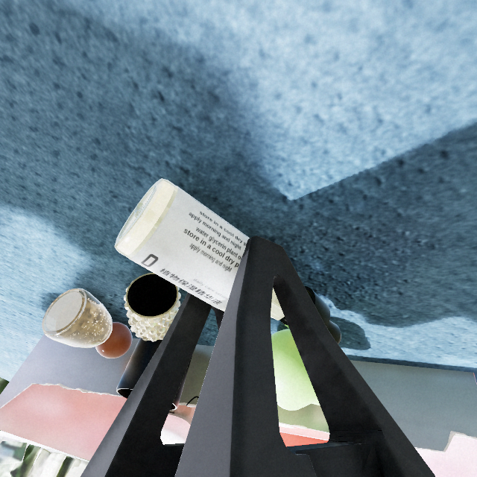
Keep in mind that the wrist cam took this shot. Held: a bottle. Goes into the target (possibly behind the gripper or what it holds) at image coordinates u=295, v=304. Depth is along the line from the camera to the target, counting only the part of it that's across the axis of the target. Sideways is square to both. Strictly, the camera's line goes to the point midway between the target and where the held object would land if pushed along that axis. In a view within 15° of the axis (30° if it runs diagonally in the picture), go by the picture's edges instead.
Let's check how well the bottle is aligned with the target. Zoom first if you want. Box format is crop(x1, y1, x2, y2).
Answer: crop(160, 170, 350, 360)
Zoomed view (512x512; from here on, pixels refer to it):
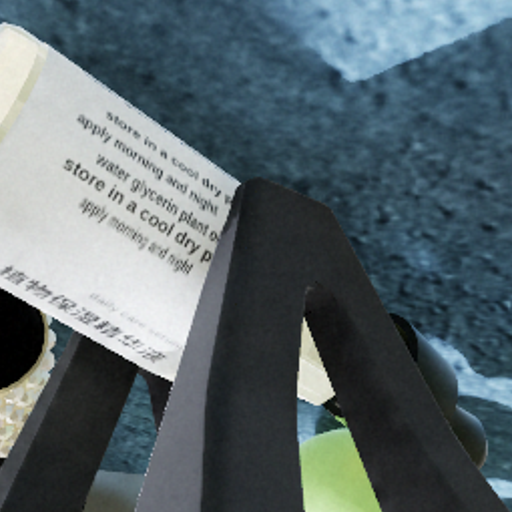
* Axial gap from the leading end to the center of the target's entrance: 6 mm
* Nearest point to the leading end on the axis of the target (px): (341, 342)
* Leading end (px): (327, 360)
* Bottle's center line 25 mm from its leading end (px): (198, 278)

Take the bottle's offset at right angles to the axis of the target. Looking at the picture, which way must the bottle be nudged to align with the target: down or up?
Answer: Up
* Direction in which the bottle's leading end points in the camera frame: [0.75, 0.53, 0.39]

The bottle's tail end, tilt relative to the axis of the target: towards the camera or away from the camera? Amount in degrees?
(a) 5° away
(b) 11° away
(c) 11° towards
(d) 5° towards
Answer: a
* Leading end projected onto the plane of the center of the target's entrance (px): (351, 381)
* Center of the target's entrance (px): (365, 363)

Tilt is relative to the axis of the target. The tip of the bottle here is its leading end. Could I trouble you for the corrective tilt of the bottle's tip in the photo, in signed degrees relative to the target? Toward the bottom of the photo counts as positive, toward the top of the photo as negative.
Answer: +7°
